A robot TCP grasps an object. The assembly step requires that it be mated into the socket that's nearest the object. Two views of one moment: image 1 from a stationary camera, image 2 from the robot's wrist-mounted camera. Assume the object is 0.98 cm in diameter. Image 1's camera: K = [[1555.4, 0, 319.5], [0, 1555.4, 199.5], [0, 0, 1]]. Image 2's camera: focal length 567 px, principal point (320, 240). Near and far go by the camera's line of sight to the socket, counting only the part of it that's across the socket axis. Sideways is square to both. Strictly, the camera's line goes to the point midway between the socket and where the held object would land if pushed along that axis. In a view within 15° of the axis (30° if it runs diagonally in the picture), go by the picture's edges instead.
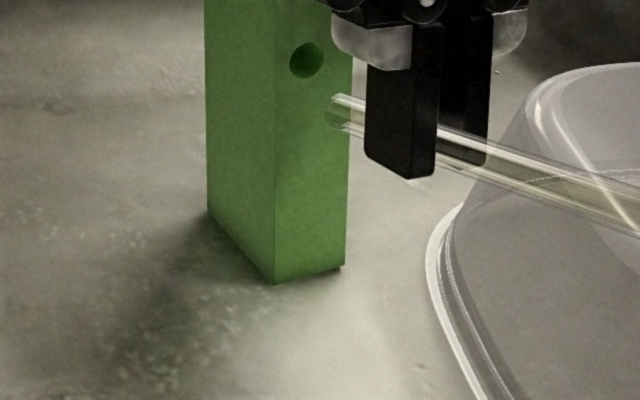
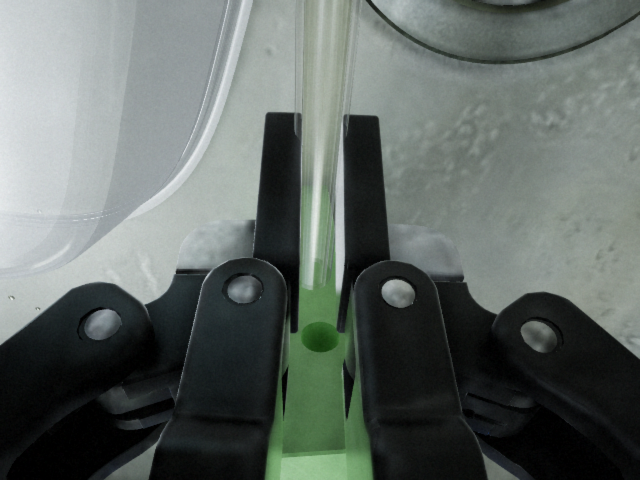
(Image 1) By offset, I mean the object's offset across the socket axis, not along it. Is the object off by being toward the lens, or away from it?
Away from the lens, 7.3 mm.

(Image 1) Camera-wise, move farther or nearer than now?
Nearer

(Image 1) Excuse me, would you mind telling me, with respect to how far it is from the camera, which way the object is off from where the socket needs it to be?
Too far from the camera

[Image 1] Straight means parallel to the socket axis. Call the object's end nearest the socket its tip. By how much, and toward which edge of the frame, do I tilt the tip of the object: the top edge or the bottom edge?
11° toward the top edge

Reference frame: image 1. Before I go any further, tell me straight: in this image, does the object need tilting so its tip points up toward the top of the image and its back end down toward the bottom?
Yes

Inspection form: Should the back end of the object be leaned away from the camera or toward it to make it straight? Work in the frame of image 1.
The back end should be leaned 11° away from the camera.

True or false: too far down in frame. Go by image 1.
True

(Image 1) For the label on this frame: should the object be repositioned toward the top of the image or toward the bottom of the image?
Top
